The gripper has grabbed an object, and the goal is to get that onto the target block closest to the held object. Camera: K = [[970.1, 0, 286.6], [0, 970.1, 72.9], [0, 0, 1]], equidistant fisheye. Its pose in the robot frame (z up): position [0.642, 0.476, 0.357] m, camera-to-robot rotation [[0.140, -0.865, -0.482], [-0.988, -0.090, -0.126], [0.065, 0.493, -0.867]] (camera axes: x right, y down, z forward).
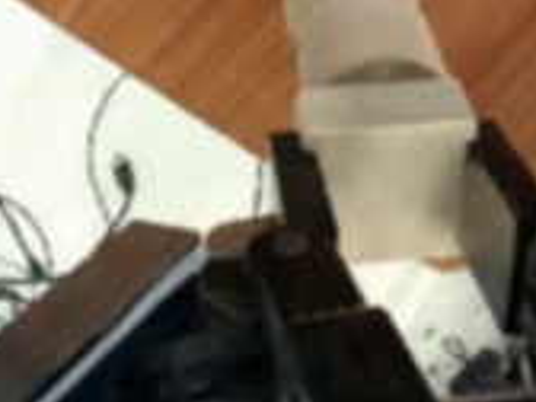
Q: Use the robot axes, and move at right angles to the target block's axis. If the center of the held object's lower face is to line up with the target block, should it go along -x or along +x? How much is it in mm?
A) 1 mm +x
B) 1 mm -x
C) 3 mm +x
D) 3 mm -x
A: C
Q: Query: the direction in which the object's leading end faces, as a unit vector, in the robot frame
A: [0.02, 0.02, -1.00]
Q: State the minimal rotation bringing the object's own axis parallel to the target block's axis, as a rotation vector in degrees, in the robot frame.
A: [-1, 1, 0]
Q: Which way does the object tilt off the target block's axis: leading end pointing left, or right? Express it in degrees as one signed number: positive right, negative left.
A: -1
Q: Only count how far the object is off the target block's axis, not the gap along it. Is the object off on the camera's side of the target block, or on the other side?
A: the other side
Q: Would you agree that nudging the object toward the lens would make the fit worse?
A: No
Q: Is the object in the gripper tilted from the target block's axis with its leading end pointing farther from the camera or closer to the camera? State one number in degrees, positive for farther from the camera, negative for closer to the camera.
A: -1
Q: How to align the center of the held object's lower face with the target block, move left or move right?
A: right
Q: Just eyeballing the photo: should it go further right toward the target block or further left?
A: It should go further right.
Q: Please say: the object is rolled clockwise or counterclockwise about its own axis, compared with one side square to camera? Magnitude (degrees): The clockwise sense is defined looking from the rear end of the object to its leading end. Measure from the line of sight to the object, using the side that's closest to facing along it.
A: clockwise, 14°
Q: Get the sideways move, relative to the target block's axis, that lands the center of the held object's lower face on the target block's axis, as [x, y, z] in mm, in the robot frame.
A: [3.2, -1.7, 0.0]
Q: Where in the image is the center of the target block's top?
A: [384, 126]
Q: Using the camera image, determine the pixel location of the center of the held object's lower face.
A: [374, 150]
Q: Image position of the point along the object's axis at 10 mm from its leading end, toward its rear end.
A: [383, 183]
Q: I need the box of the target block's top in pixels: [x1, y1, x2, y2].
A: [307, 58, 459, 188]
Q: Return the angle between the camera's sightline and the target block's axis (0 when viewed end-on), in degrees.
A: 34°
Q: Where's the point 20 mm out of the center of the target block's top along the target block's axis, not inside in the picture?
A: [402, 190]
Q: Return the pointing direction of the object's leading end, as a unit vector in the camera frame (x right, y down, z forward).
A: [-0.09, -0.51, 0.86]
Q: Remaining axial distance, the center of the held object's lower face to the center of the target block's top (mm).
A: 3 mm
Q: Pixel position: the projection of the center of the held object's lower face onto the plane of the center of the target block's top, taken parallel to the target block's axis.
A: [372, 140]
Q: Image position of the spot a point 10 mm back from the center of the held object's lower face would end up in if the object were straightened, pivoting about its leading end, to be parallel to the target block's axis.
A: [382, 182]
